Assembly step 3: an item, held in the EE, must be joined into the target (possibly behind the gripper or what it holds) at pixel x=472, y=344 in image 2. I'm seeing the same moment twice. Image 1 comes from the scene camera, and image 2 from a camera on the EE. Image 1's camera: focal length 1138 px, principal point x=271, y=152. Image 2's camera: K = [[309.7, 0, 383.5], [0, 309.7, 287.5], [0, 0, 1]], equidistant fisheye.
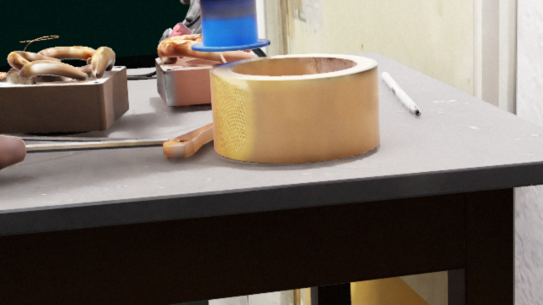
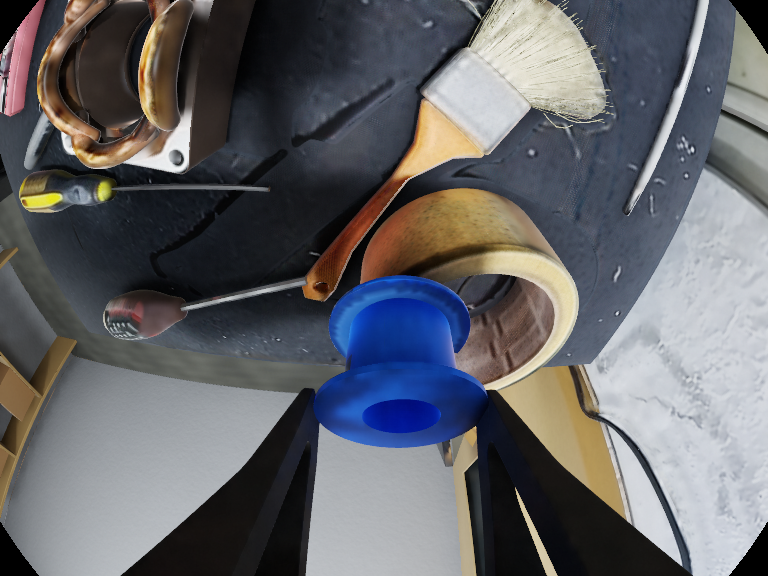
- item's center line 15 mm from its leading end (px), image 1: x=229, y=22
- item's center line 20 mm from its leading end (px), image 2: x=401, y=378
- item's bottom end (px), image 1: x=231, y=46
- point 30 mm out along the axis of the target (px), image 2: x=486, y=402
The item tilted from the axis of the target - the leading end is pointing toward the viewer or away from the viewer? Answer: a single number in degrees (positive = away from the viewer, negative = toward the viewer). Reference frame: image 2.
0.7
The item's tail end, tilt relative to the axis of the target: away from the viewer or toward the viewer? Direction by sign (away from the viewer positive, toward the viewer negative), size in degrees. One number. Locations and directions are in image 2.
-0.7
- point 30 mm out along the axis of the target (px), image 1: x=292, y=17
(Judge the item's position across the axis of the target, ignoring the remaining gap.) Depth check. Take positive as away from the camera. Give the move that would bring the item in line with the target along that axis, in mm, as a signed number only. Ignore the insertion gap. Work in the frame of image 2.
+30.9
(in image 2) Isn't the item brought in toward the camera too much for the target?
Yes
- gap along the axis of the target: 12.0 mm
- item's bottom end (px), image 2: x=399, y=330
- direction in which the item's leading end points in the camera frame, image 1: [0.06, 0.98, 0.21]
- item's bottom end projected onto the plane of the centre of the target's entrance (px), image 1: x=232, y=65
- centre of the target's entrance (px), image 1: x=294, y=65
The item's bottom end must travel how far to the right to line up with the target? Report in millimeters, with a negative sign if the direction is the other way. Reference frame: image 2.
27.7
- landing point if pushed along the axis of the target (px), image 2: x=398, y=307
